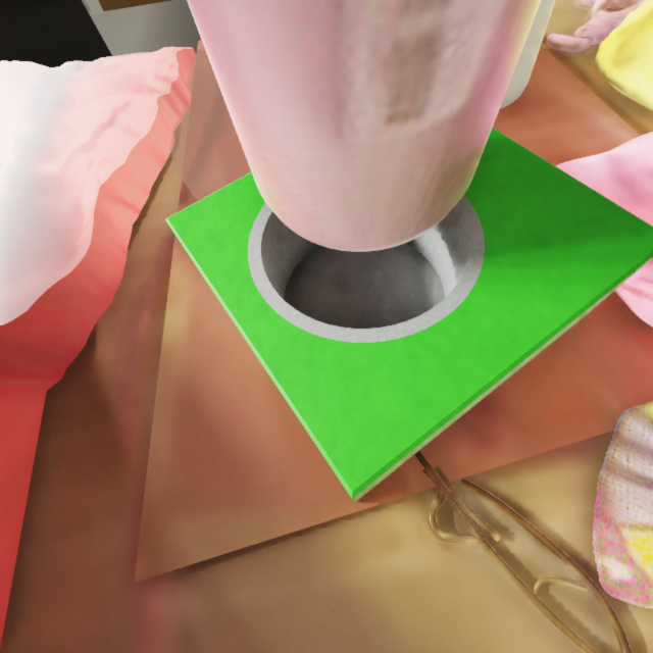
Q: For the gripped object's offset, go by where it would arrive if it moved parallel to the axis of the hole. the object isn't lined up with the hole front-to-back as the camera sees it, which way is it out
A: back, away from the camera
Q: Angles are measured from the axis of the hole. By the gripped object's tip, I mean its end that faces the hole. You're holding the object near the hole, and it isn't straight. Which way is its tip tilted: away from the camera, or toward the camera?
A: away
